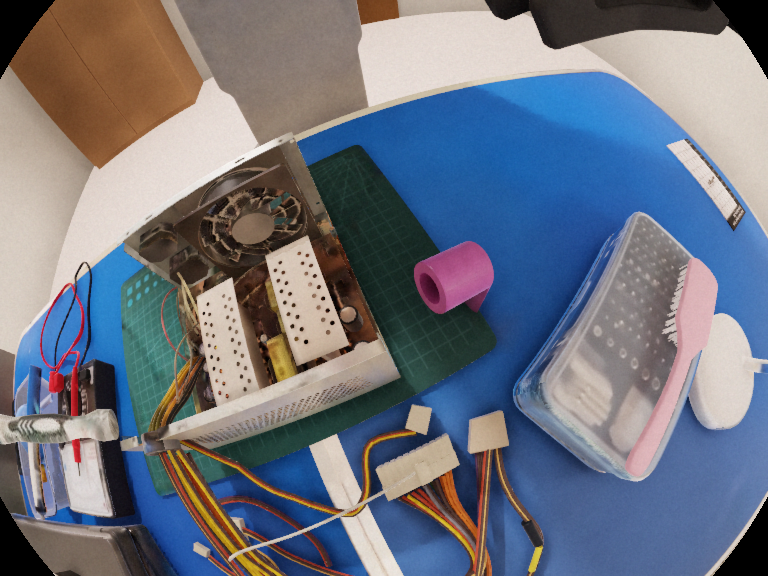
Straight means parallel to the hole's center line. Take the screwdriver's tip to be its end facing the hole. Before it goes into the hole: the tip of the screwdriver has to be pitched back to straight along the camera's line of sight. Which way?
Toward the lens
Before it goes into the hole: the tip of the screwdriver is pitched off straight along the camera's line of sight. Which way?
Away from the lens
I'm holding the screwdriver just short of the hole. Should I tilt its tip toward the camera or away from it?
Toward the camera.
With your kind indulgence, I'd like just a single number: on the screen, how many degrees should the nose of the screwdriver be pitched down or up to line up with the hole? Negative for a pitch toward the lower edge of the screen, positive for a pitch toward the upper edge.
+15°
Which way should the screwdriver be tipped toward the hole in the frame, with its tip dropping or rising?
rising
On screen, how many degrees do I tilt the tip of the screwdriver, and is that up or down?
15°, up
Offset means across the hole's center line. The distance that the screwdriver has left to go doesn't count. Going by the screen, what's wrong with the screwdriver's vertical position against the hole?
It's high
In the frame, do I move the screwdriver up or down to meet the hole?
down
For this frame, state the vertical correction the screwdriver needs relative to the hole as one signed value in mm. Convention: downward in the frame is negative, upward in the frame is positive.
-4.5 mm
